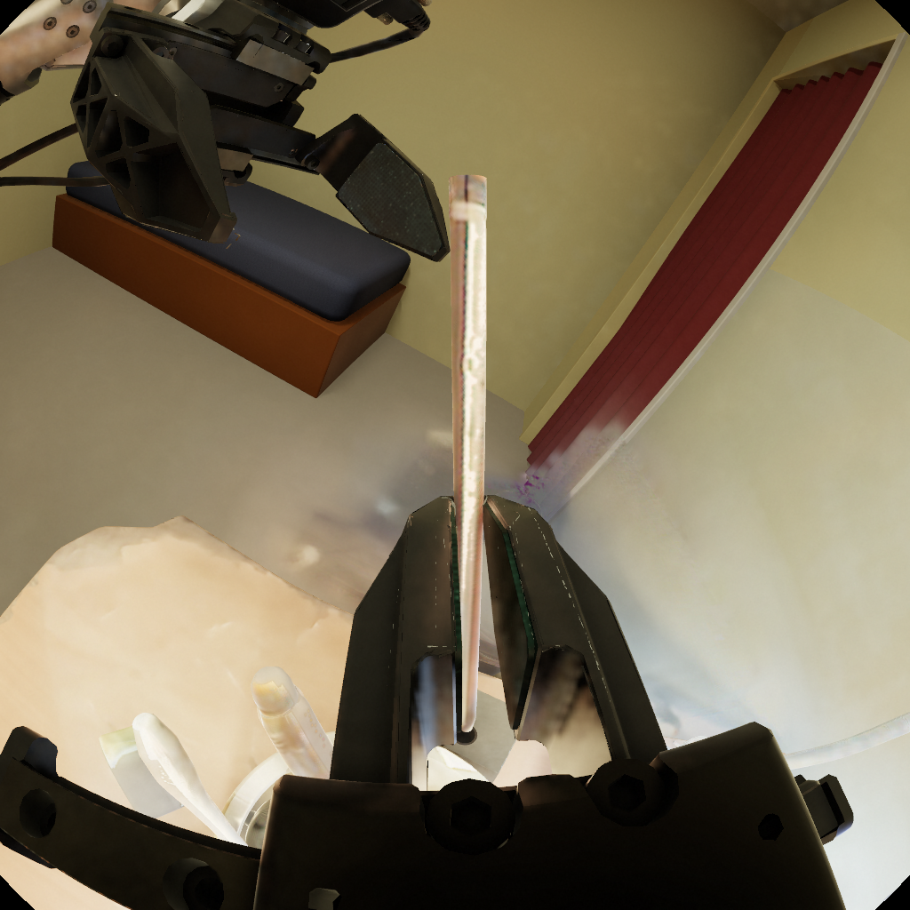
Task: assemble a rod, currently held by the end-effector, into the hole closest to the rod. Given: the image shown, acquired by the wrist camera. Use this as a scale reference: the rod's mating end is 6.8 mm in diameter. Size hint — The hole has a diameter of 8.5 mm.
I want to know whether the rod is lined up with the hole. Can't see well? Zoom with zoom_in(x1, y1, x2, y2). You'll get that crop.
zoom_in(430, 670, 530, 770)
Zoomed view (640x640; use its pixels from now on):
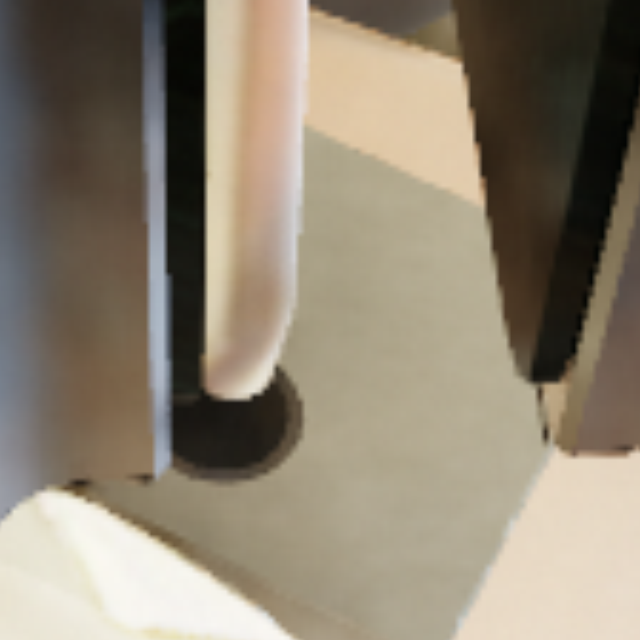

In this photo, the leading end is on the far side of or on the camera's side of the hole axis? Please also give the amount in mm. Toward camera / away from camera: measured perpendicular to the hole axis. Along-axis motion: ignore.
Far side, 2.1 mm

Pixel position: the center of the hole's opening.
(218, 411)

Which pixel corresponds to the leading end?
(233, 365)

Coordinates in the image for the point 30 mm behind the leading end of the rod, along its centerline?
(237, 97)

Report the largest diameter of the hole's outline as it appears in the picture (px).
143 px

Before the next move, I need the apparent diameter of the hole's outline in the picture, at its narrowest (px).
116 px

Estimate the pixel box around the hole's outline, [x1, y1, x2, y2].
[147, 352, 289, 470]

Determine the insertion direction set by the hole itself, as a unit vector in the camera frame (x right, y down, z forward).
[-0.15, 0.90, 0.41]

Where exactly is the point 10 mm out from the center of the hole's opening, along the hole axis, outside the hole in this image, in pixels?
(247, 334)

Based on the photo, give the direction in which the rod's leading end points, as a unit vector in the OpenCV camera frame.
[0.01, 0.91, 0.41]

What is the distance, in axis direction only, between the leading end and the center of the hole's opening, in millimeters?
2.4 mm

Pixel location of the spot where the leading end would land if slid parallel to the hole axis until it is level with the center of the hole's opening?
(226, 383)
